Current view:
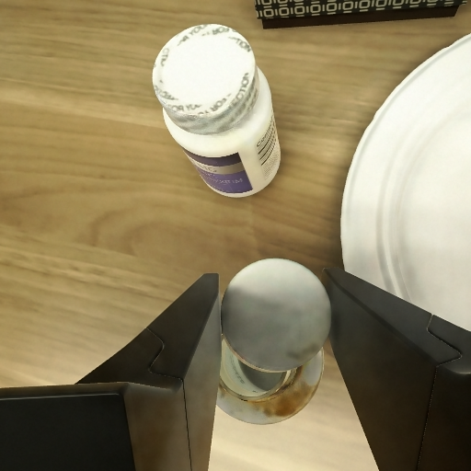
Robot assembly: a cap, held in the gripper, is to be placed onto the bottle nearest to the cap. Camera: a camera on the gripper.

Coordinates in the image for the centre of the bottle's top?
[250, 360]

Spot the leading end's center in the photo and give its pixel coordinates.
[272, 317]

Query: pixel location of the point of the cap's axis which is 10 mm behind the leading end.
[275, 312]

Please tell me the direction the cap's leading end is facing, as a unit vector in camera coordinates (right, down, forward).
[0.00, 0.28, 0.96]

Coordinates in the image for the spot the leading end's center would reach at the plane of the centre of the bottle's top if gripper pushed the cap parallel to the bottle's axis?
[276, 318]

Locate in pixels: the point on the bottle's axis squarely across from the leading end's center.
[243, 362]

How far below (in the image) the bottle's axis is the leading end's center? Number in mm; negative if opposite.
-11.5

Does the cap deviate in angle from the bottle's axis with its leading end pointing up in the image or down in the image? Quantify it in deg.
Down, 3 deg

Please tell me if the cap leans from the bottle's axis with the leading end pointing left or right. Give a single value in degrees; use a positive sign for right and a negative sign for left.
-10

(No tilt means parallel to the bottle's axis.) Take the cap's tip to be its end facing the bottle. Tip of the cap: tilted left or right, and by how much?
Left by 10°

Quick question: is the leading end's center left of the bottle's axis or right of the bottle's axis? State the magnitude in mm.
Right, 7.7 mm

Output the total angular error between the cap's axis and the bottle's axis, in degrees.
10 deg
